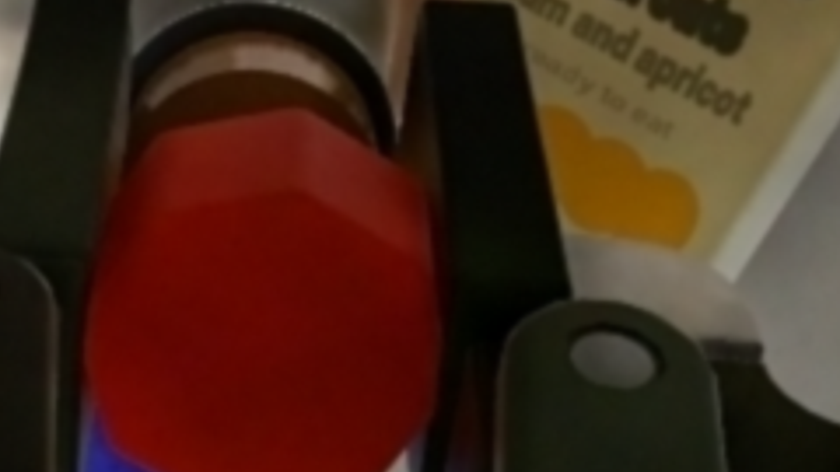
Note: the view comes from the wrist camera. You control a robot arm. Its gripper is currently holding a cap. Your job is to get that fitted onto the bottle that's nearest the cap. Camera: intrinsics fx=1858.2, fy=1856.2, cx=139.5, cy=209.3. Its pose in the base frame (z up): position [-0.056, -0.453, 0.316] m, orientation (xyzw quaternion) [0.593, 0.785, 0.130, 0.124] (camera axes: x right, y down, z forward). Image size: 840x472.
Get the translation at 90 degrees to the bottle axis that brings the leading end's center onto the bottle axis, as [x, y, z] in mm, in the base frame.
[-0.3, -1.0, 0.0]

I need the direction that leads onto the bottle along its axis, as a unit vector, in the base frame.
[0.00, 0.00, -1.00]

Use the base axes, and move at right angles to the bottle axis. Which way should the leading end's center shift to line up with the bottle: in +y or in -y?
-y

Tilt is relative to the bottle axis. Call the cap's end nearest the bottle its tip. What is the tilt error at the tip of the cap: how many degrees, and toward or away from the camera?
3.5° toward the camera

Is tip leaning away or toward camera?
toward

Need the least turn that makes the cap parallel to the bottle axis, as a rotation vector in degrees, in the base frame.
[0, -4, 0]

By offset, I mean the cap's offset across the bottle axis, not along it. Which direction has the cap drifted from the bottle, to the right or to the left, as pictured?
It has drifted to the right.

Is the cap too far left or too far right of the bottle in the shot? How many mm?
Right, 1 mm

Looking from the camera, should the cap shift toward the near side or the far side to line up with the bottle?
Near side

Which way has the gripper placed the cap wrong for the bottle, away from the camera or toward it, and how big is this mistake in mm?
Away from the camera, 1 mm.
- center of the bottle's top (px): (250, 196)
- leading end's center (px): (265, 270)
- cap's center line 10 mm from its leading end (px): (264, 337)
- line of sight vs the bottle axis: 20.1 degrees
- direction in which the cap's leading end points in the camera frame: [0.07, -0.41, 0.91]
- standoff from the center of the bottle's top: 13 mm
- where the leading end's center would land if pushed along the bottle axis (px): (261, 203)
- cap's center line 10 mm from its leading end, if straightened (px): (268, 329)
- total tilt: 3.8 degrees
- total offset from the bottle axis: 1 mm
